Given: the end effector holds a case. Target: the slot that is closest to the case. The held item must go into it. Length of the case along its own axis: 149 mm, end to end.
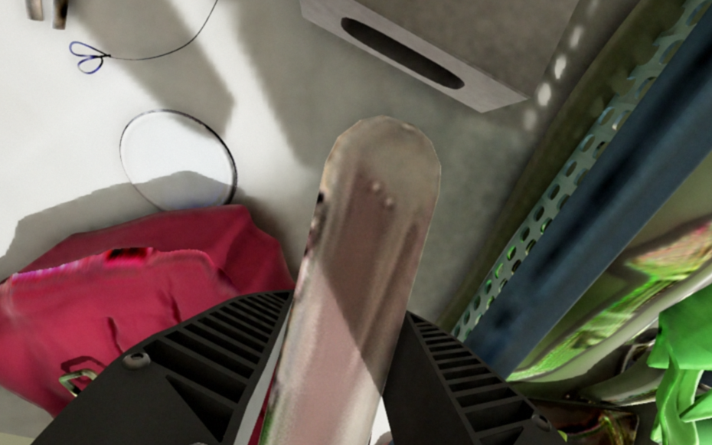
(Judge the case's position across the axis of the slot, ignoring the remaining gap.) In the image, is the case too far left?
No
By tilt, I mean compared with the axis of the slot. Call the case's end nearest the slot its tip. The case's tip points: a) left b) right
a
